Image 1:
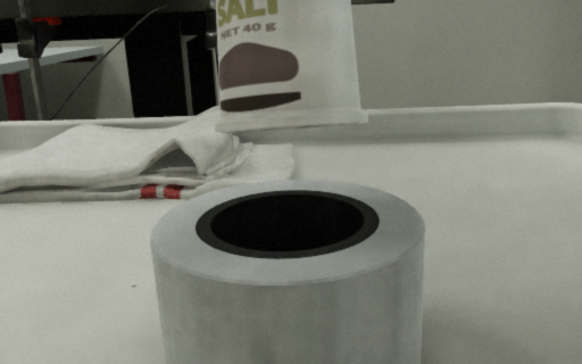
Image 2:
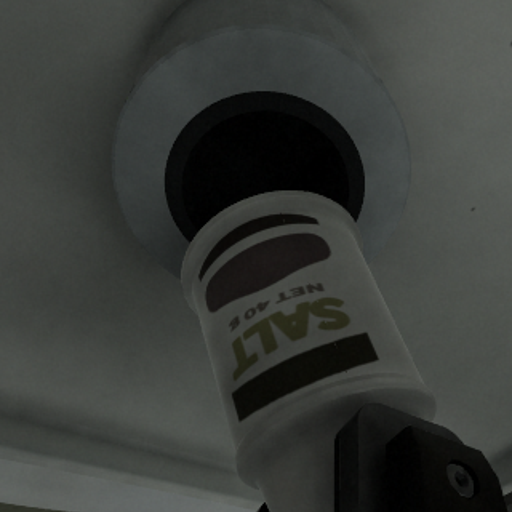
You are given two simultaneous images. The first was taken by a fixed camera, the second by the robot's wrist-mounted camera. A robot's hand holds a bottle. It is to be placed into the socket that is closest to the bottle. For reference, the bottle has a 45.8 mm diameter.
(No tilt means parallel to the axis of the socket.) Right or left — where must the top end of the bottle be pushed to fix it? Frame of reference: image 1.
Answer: It must be pushed to the right.

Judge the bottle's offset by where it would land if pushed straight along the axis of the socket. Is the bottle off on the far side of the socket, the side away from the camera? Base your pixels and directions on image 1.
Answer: Yes

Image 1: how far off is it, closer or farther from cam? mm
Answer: farther, 2 mm

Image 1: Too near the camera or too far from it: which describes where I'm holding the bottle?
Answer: Too far from it.

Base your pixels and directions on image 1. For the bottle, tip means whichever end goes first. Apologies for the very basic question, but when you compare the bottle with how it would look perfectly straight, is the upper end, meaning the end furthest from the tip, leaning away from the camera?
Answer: Yes

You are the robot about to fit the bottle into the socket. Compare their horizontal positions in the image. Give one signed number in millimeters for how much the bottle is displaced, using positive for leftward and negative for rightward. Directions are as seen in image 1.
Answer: -2 mm
